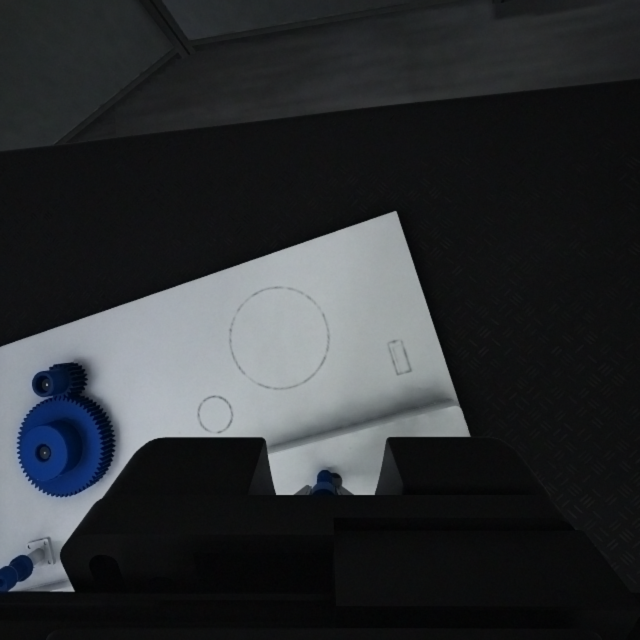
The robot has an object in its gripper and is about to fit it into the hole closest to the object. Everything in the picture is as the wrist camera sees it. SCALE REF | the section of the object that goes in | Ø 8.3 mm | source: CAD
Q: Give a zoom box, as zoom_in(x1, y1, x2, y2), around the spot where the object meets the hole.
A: zoom_in(270, 430, 370, 530)
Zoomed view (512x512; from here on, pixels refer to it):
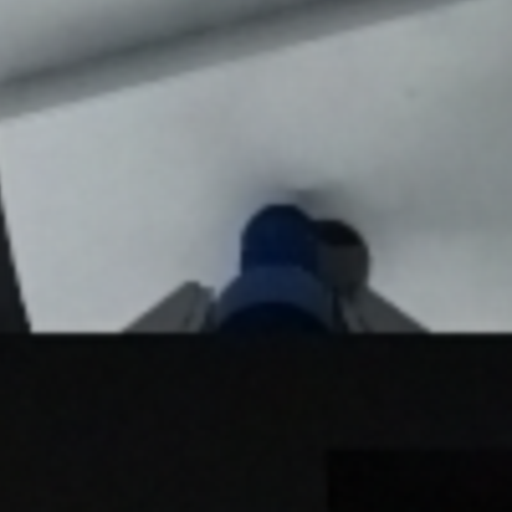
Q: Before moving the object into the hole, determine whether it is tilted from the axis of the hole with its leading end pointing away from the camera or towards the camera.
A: Away
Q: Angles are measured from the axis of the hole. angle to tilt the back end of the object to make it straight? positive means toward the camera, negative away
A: -3°
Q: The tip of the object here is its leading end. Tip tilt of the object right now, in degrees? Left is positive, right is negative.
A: +5°
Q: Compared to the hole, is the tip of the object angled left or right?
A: Left.
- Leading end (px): (281, 242)
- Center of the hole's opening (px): (327, 264)
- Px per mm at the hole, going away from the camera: 9.5
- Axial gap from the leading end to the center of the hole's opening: 2 mm
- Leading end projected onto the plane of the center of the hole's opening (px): (283, 233)
